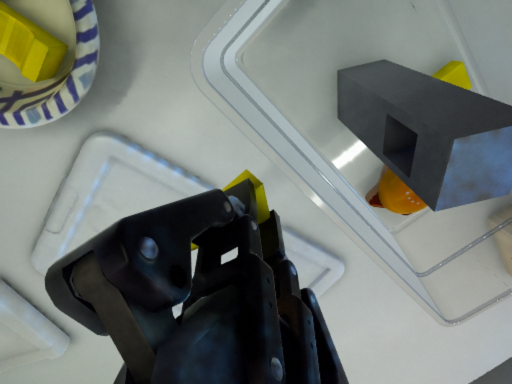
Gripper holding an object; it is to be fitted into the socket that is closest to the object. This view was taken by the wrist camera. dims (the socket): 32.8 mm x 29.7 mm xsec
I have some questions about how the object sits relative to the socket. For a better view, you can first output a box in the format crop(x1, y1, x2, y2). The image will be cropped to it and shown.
crop(180, 0, 480, 300)
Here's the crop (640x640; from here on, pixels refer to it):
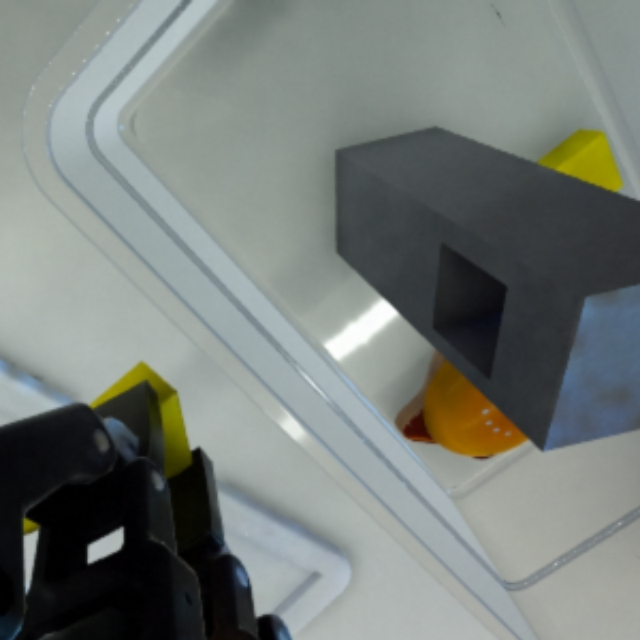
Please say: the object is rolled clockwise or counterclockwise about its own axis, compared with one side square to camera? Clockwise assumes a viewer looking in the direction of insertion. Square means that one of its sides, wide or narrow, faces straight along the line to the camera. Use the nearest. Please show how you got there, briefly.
Across its leading end, its midline runs from [159, 373] to [176, 447]
Square to the camera, that would run from [153, 372] to [183, 452]
So it's rolled about 28° clockwise
Answer: clockwise
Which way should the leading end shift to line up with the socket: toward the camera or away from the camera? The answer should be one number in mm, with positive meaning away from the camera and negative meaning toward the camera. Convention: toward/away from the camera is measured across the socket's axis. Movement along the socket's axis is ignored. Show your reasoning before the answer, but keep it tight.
Leading end at [168, 412], socket at [464, 309]
Gap along the axis ≈ 91.3 mm
Pushed straight in, it lands at [467, 342]
Its miss has a component of 4.8 px away from the camera
Scale that way ≈ 1.83 px/mm
Offset = 4.8 / 1.83 = 2.6 mm
Answer: -2.6
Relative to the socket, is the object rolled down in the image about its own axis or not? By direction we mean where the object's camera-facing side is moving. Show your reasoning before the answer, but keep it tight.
Across its leading end, its midline runs from [159, 373] to [176, 447]
Matched to the socket, that would run from [162, 376] to [173, 444]
So it's rolled about 10° up in the image
Answer: no
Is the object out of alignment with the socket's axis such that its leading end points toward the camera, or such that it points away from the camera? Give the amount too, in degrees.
away, 14 degrees
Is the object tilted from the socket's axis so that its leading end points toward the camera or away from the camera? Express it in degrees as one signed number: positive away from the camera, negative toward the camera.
14
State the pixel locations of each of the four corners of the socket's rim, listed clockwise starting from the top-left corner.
[441, 241], [507, 286], [490, 381], [431, 327]
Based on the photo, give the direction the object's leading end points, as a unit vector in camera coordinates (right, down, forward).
[0.91, -0.34, 0.23]
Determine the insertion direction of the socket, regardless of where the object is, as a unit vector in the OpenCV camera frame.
[0.97, -0.23, 0.00]
